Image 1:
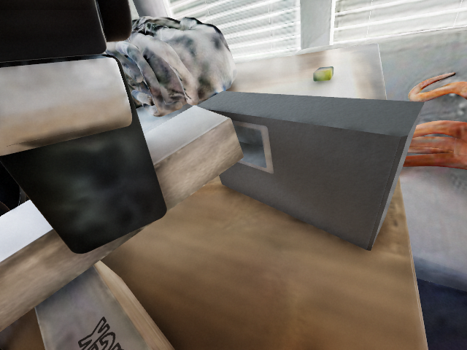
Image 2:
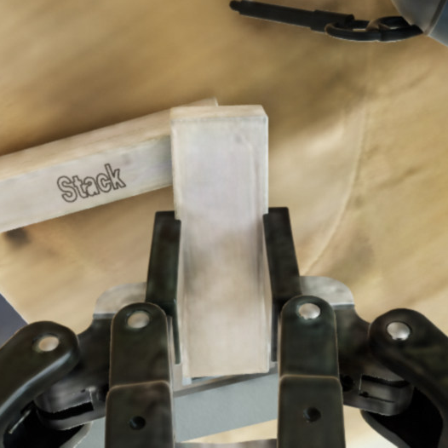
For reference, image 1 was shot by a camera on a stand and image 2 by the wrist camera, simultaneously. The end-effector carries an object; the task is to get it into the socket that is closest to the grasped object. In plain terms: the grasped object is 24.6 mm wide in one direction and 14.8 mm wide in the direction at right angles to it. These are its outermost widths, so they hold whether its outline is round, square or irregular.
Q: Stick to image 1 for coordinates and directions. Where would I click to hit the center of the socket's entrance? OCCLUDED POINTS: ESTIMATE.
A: (236, 143)
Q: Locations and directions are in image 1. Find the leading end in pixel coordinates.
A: (218, 129)
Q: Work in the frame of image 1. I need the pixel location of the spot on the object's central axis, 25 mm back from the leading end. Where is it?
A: (156, 169)
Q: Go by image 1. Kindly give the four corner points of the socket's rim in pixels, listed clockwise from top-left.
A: (208, 119), (260, 129), (267, 168), (219, 153)
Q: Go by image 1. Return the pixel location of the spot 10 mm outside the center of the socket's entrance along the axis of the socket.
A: (218, 157)
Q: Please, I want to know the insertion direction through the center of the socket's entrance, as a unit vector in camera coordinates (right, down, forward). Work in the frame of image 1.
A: [0.65, -0.58, 0.49]
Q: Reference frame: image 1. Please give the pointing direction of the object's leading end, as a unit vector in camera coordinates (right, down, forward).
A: [0.77, -0.57, 0.29]
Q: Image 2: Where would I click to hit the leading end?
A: (224, 362)
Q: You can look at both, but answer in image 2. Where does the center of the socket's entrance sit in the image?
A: (222, 359)
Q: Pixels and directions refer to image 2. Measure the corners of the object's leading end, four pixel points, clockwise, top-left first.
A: (182, 351), (263, 346), (269, 373), (183, 379)
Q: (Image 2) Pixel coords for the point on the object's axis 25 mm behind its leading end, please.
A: (222, 285)
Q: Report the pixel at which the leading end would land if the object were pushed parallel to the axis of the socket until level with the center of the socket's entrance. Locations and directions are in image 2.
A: (229, 375)
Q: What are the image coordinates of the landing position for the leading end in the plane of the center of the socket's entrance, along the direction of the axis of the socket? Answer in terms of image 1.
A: (228, 122)
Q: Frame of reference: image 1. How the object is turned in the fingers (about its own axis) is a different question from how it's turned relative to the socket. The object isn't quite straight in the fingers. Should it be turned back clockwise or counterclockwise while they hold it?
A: It should be turned back clockwise, 3 degrees.
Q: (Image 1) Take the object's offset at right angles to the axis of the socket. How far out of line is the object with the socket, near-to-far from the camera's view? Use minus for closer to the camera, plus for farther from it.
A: -3.4 mm
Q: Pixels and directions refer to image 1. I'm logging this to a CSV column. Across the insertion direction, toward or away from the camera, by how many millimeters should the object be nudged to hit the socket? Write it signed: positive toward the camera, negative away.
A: -3.4
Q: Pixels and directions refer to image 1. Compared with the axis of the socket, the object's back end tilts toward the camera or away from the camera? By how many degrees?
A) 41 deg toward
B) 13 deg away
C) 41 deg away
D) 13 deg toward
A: B
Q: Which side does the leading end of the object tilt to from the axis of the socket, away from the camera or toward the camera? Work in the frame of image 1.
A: Toward
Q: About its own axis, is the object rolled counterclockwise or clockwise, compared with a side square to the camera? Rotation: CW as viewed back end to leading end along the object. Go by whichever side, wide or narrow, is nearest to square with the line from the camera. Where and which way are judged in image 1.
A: Clockwise
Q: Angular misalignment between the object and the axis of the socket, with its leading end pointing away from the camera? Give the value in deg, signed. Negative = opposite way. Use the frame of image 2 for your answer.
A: -3
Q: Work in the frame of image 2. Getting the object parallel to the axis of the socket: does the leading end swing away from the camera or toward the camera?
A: Away
